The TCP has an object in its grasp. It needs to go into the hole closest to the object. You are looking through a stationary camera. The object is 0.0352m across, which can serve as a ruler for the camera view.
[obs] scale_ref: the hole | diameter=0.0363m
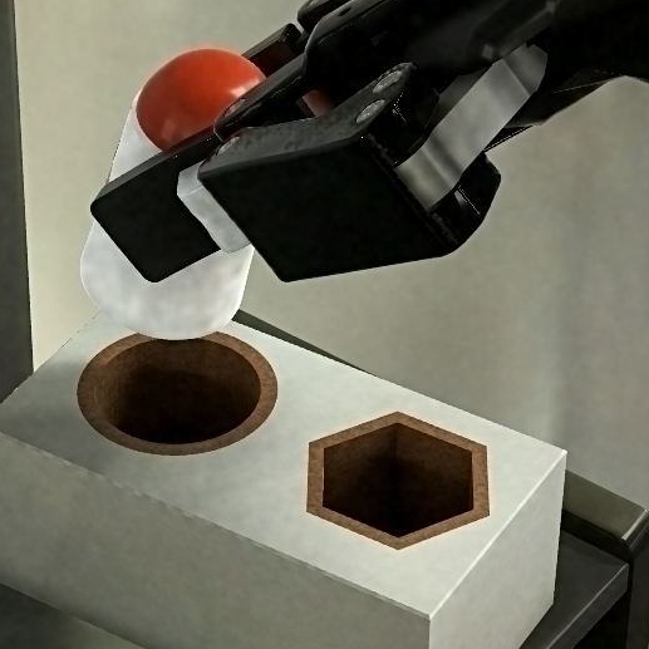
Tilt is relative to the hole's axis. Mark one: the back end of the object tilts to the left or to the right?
right

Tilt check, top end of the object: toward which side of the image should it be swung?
Left

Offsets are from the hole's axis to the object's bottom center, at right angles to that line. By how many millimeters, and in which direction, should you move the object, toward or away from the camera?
4 mm toward the camera

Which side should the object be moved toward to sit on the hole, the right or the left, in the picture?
right

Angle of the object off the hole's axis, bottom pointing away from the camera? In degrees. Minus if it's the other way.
6

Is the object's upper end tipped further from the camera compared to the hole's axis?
no
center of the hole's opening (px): (177, 389)
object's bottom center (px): (159, 286)
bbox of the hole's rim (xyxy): [94, 337, 260, 444]
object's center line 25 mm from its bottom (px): (185, 200)
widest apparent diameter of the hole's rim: 167 px
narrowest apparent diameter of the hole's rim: 106 px
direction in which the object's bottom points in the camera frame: [-0.26, 0.69, 0.67]
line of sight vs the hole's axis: 50°
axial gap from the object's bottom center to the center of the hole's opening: 25 mm
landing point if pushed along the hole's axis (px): (162, 377)
